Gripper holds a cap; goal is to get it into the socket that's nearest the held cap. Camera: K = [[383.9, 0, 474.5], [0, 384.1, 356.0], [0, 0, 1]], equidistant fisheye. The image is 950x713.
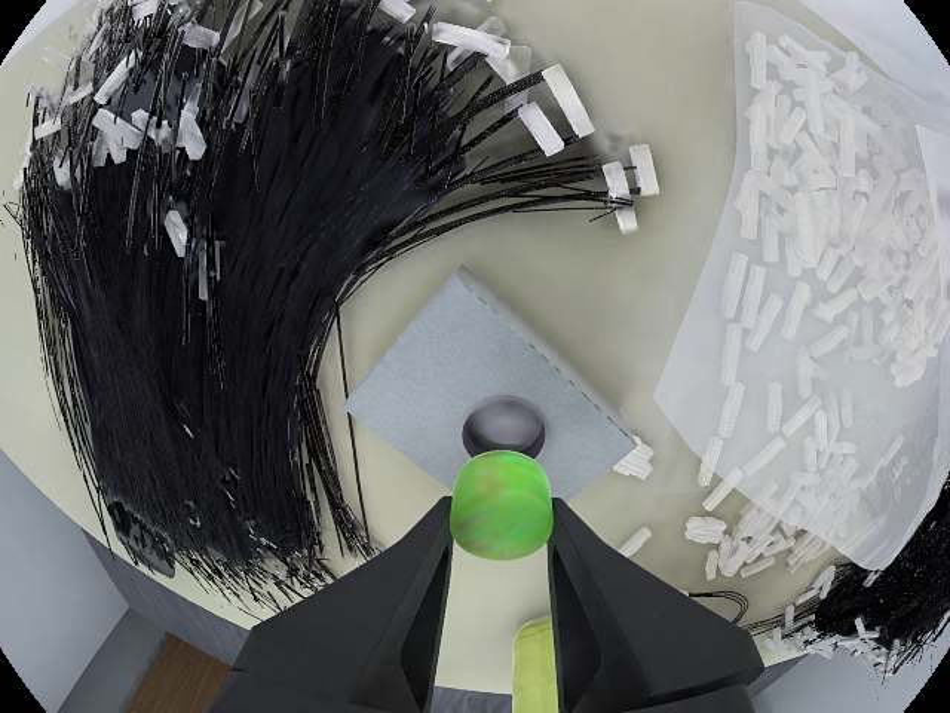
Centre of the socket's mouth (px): [503, 437]
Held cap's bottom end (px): [501, 487]
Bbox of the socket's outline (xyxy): [462, 399, 545, 470]
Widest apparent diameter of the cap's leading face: 94 px
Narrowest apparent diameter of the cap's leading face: 71 px
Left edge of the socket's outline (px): [461, 437]
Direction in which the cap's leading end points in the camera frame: [0.06, -0.36, 0.93]
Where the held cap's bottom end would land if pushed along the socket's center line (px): [501, 441]
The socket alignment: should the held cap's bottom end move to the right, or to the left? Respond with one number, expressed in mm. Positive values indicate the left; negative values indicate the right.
-0.7
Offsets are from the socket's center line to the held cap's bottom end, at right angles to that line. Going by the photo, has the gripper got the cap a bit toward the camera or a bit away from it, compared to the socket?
A bit away from the camera, 2.0 mm.
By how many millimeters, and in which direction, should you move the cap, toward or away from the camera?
2.0 mm toward the camera
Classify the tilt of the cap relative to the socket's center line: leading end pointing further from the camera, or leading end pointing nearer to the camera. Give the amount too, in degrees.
1° nearer
